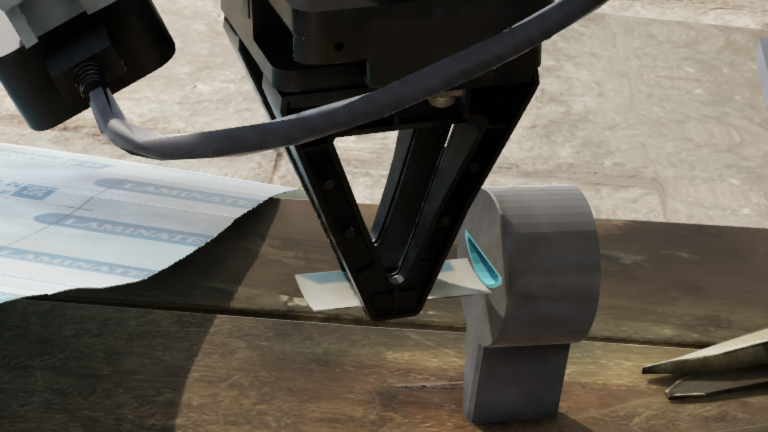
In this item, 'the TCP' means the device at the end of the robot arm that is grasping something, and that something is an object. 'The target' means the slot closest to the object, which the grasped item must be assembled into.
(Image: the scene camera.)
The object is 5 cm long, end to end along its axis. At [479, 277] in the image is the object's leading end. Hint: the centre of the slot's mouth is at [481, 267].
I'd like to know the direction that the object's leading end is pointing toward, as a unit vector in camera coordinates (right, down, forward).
[0.96, -0.09, 0.26]
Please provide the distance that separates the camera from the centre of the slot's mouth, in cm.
58.6 cm
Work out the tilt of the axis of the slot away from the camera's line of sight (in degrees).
71°
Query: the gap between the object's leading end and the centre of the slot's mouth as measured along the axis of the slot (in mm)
3.2 mm
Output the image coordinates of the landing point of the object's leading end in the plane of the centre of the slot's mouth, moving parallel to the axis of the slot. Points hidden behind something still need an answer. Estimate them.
[490, 277]
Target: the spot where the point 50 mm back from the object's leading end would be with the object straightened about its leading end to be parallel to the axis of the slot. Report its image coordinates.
[304, 284]
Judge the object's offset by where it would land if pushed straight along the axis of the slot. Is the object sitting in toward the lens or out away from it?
in
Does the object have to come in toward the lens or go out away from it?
out
